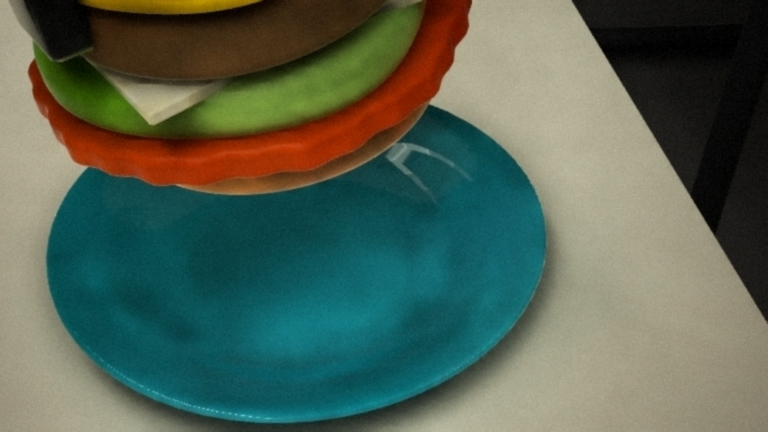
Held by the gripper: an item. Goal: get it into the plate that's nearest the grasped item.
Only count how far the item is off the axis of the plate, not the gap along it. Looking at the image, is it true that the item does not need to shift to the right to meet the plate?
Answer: No
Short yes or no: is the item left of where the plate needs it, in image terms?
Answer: Yes
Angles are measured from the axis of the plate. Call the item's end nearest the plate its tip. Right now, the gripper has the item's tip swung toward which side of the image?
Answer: Right
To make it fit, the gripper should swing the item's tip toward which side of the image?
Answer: Left
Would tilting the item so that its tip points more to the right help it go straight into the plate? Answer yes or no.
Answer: no
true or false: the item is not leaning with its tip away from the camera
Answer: false
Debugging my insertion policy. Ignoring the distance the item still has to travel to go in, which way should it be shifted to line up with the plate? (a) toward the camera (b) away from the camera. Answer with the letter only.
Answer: b
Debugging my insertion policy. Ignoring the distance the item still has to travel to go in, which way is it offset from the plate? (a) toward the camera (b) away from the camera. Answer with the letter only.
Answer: a
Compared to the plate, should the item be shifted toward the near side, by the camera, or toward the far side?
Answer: Toward the far side, 0.8 mm.
